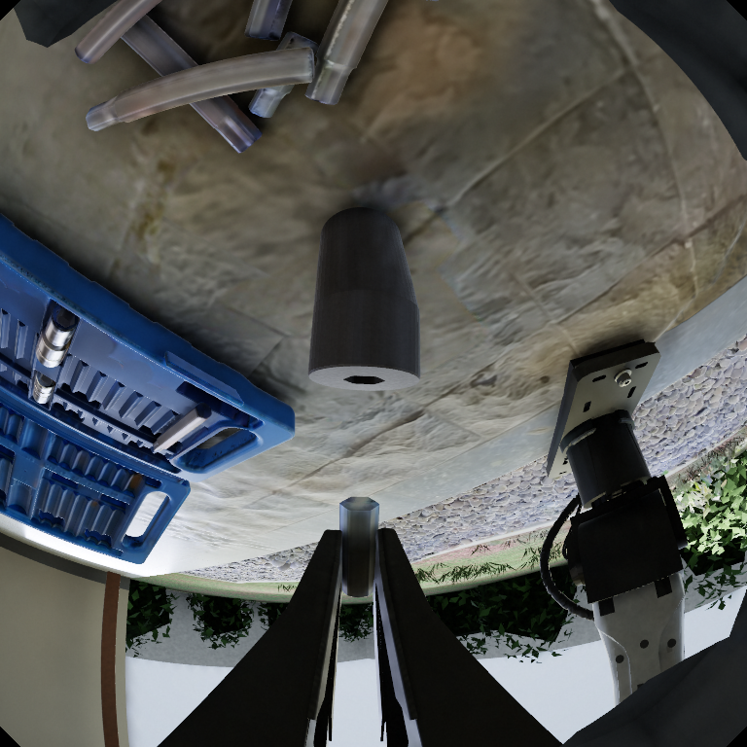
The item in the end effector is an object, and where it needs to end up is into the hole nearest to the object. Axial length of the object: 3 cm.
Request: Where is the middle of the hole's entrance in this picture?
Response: x=364, y=380
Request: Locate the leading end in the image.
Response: x=359, y=501
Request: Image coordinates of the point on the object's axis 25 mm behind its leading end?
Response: x=358, y=576
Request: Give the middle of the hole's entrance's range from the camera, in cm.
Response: 10.3 cm
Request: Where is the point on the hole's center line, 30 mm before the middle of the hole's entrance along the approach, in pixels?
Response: x=360, y=484
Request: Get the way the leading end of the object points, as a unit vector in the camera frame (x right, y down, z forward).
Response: [0.03, -1.00, 0.00]
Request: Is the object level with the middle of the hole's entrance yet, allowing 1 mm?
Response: no
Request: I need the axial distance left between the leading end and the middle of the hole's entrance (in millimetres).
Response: 34.8 mm
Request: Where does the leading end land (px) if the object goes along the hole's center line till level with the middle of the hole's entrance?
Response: x=363, y=378
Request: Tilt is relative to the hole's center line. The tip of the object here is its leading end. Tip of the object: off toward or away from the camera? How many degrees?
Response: Toward, 14°
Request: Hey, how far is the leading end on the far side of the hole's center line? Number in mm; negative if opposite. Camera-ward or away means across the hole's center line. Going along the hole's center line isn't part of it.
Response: -2.0
